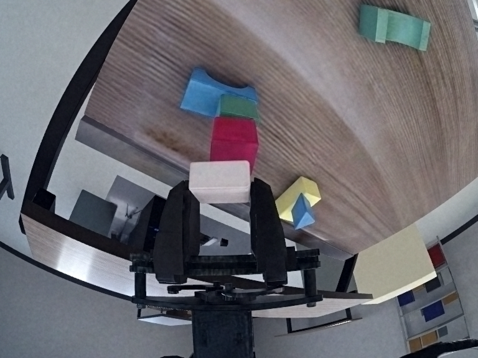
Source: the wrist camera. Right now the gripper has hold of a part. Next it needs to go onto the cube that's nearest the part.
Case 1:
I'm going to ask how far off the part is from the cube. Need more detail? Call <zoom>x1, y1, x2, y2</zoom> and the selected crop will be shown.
<zoom>160, 90, 280, 210</zoom>
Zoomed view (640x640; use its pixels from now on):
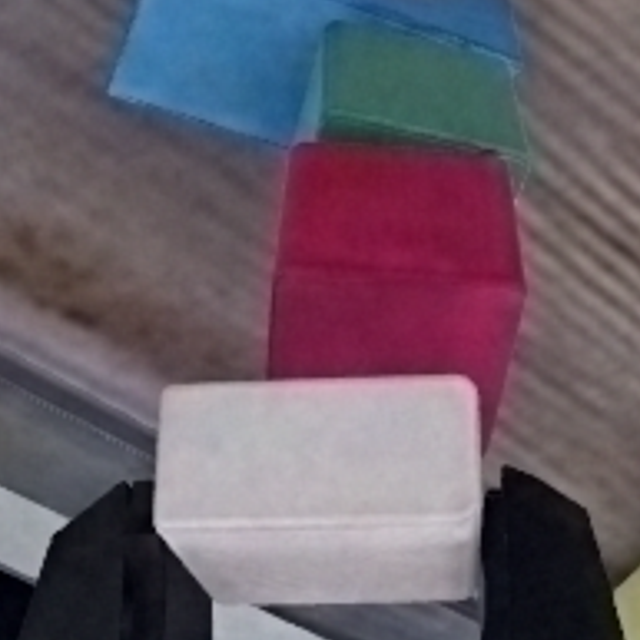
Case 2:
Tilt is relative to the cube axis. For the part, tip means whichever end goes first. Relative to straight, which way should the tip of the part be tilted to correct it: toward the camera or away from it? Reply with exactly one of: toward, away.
away
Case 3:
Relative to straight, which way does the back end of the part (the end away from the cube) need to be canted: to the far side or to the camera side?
Camera side
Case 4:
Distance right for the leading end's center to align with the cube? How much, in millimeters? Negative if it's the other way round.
6
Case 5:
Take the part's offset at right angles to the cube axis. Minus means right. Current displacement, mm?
6 mm
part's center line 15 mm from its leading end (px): (329, 569)
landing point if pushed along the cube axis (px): (333, 323)
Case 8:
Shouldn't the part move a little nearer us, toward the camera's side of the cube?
No
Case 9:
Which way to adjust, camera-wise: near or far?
Far.
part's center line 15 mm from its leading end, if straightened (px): (329, 540)
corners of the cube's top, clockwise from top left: (272, 268), (531, 288), (486, 470), (261, 456)
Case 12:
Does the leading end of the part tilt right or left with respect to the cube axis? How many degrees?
0°
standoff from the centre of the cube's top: 18 mm
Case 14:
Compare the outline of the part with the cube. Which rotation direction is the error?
Counterclockwise
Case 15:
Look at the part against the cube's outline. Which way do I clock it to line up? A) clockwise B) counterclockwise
A
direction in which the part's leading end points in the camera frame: [-0.02, -0.94, 0.34]
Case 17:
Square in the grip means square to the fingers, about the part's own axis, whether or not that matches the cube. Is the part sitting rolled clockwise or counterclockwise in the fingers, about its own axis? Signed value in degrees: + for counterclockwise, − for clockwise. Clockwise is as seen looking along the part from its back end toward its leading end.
1
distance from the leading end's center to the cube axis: 11 mm
